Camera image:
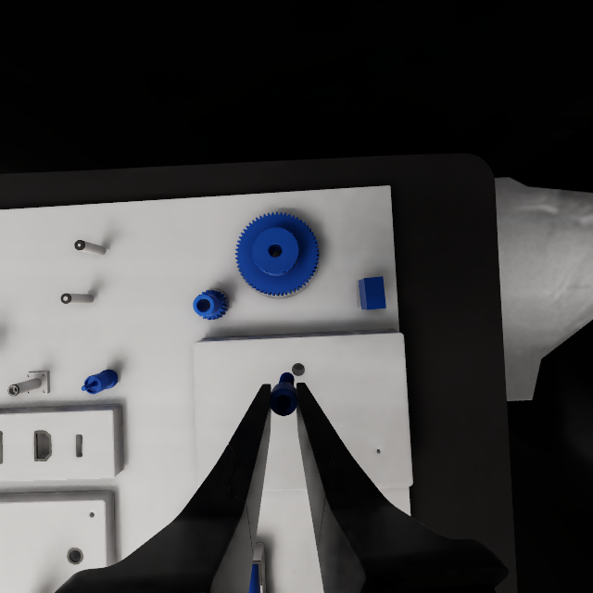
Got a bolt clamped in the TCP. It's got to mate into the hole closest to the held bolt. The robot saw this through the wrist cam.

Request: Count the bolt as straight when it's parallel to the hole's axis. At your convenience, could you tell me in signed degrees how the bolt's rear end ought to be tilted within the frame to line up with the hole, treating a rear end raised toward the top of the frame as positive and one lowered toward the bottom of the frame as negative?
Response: +4°
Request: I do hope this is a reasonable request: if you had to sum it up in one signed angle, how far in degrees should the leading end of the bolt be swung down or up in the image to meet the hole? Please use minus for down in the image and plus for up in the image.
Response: -4°
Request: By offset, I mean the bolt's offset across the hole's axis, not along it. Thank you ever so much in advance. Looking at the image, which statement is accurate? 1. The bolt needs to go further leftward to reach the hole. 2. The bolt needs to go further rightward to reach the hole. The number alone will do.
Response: 2
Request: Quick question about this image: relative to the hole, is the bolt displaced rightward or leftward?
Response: It's displaced leftward.
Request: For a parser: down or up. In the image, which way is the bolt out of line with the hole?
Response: up
